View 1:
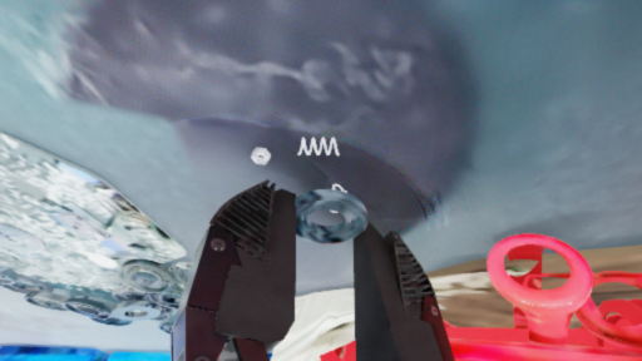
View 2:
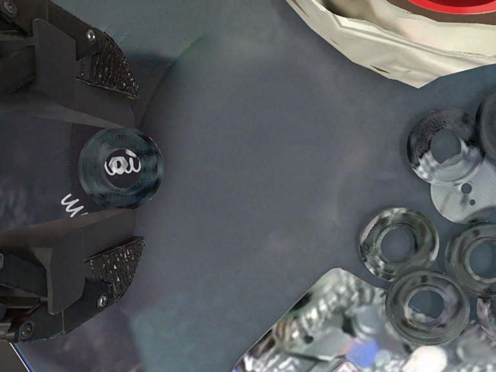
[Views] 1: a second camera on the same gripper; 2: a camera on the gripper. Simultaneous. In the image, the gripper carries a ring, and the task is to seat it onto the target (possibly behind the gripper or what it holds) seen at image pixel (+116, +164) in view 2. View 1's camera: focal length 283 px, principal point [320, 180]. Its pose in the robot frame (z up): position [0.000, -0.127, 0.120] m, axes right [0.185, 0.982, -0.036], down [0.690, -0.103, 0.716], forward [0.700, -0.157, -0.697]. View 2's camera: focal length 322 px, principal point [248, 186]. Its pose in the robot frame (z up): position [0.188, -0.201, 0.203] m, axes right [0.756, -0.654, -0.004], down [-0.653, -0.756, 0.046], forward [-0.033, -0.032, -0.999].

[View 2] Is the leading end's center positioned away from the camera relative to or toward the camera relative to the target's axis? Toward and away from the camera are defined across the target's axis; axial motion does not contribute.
toward
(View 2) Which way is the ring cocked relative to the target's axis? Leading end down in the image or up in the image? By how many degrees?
0°
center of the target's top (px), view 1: [335, 208]
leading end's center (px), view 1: [327, 215]
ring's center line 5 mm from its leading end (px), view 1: [326, 221]
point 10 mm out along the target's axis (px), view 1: [335, 222]
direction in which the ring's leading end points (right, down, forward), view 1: [0.04, -0.72, 0.69]
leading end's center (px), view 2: [124, 168]
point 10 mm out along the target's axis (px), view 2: [109, 163]
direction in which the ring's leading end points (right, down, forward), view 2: [0.00, -0.04, 1.00]
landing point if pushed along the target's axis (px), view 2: [125, 168]
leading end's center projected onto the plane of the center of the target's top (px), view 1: [327, 211]
